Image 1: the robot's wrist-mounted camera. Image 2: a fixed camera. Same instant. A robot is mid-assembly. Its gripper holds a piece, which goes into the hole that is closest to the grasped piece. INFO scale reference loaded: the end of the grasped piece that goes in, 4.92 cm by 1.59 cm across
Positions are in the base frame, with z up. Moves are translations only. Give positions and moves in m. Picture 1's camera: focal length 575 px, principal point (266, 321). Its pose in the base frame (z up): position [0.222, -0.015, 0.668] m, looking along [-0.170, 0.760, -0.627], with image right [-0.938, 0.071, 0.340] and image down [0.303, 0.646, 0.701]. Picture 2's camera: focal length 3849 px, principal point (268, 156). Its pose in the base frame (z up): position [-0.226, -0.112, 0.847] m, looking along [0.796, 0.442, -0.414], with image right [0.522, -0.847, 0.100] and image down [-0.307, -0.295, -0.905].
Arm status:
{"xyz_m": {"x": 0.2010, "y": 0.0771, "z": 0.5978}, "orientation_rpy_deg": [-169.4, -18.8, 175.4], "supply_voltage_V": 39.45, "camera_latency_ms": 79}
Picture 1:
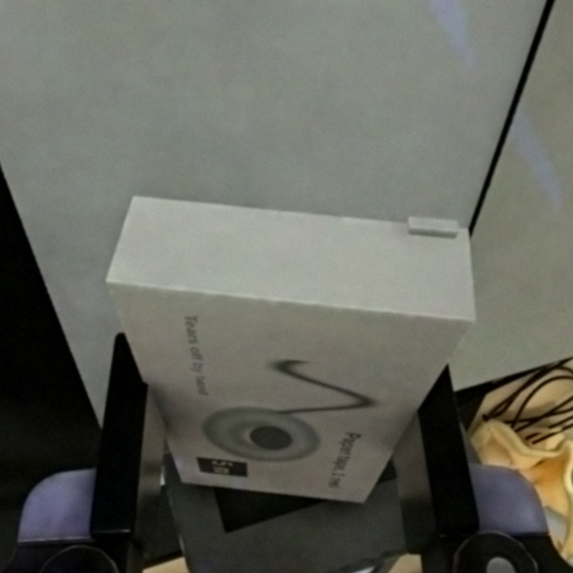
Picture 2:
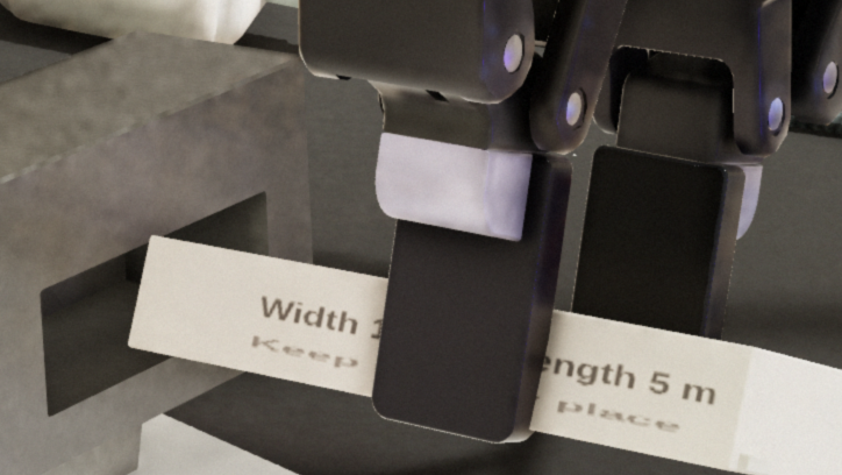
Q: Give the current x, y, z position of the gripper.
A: {"x": 0.2010, "y": 0.0771, "z": 0.5978}
